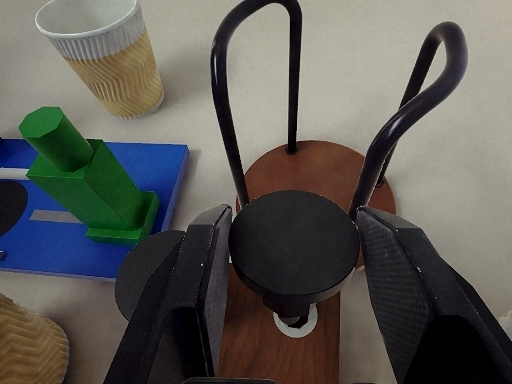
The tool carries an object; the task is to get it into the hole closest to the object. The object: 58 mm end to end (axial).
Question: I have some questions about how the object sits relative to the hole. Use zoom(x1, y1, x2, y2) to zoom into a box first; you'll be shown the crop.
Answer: zoom(220, 250, 330, 360)
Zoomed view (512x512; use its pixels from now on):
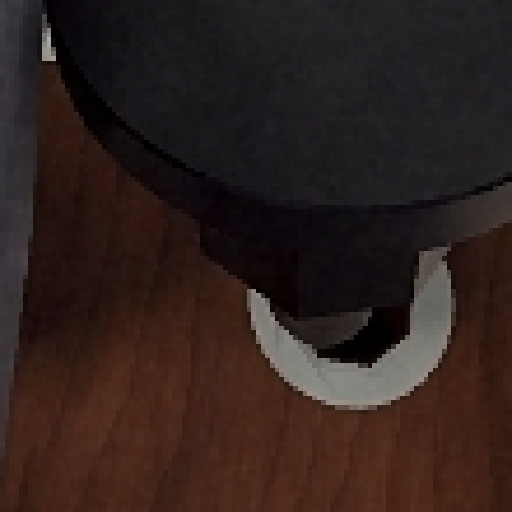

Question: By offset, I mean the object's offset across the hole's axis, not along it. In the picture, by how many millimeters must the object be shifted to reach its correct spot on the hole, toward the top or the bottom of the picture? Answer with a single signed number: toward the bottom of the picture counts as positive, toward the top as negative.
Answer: -2.5 mm

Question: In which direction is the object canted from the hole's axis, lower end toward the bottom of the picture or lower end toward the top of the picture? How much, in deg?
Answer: Down, 13 degrees

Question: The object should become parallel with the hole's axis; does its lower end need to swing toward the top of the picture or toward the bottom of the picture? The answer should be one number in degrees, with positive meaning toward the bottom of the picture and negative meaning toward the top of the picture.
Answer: -13

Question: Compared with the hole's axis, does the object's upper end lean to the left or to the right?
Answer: Right

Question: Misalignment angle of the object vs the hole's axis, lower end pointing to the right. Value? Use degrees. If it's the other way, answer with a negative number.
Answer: -2

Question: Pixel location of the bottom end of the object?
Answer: (319, 309)

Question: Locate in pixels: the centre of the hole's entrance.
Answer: (350, 296)

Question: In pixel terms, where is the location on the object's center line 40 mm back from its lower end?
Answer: (331, 77)

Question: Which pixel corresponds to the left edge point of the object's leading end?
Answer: (275, 309)

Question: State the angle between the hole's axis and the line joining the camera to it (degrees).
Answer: 11 degrees

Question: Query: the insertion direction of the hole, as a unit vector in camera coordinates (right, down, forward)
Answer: [0.09, 0.54, 0.84]

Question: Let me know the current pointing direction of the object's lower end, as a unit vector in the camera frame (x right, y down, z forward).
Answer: [0.05, 0.71, 0.70]

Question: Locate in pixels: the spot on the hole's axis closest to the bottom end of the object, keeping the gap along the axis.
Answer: (351, 281)

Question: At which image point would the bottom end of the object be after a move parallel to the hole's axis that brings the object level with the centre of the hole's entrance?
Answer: (319, 324)
